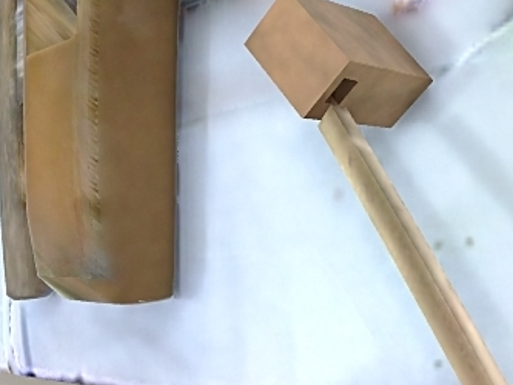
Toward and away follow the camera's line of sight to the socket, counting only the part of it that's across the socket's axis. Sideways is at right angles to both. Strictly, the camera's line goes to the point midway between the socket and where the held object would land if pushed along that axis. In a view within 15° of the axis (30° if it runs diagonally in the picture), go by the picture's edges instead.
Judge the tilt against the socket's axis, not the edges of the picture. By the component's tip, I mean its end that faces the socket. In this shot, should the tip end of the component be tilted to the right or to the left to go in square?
It should be tilted to the left.
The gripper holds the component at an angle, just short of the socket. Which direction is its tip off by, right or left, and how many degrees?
Right, 6 degrees
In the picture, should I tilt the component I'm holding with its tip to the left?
Yes
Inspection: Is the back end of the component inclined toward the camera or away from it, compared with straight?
The back end is inclined 8° toward the camera.
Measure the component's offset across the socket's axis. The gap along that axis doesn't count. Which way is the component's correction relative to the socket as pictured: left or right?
Right
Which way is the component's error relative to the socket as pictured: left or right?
Left
